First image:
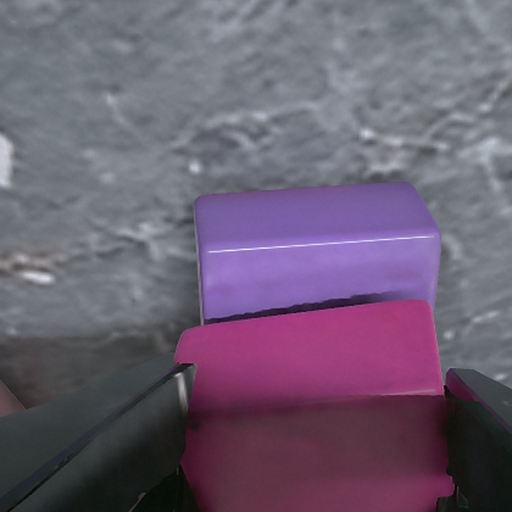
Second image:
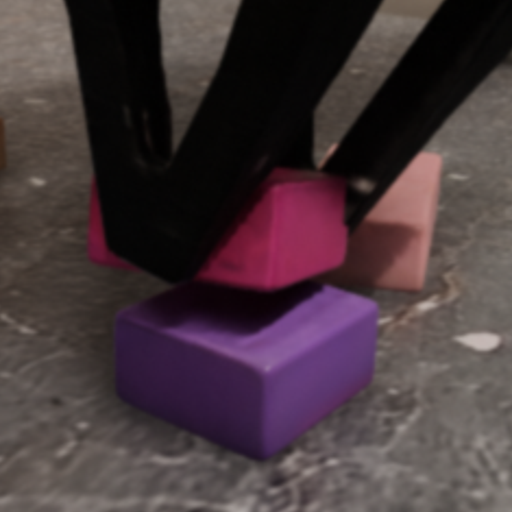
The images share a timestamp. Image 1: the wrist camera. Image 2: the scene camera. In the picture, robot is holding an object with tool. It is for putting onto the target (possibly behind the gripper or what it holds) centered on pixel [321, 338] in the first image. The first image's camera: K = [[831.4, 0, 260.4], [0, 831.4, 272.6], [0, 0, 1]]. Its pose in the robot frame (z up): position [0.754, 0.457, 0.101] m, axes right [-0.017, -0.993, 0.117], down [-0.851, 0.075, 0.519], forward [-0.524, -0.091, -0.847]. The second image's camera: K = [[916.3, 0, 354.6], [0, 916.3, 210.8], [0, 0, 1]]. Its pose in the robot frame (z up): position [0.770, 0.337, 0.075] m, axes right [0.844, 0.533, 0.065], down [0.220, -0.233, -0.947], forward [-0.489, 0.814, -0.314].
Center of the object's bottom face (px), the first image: (324, 399)
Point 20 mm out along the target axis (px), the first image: (354, 445)
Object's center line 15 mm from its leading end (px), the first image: (322, 494)
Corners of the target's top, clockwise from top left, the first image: (197, 248), (446, 230), (425, 414), (210, 434)
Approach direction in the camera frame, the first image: [-0.12, -0.52, 0.85]
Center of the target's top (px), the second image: (251, 304)
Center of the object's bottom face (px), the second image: (223, 265)
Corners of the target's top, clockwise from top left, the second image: (110, 310), (239, 255), (382, 299), (267, 370)
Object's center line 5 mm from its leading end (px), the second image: (225, 234)
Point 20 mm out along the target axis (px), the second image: (255, 181)
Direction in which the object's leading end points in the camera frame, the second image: [-0.09, 0.99, 0.11]
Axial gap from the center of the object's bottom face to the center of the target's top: 4.8 mm
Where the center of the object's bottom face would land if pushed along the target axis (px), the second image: (222, 293)
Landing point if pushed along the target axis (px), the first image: (317, 376)
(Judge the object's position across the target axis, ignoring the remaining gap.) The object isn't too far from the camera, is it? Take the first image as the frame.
Yes, it is.
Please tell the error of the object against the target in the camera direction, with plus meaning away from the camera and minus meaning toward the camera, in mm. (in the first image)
+5.9 mm
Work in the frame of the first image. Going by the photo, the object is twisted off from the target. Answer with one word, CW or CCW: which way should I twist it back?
CW
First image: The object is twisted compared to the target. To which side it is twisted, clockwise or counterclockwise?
Counterclockwise
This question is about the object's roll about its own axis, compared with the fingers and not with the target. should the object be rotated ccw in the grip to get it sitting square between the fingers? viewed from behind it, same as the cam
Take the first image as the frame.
no
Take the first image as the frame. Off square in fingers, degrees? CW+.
-11°
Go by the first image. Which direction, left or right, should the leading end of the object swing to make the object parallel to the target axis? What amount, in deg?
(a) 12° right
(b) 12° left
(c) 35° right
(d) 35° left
b
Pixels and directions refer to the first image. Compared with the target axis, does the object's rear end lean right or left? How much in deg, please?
Left, 12°
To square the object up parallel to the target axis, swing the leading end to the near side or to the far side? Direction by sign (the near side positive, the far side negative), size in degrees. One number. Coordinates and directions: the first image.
-3
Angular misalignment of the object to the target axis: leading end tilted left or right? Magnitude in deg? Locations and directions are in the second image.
Left, 3°
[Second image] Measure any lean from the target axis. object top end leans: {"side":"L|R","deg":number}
{"side":"R","deg":3}
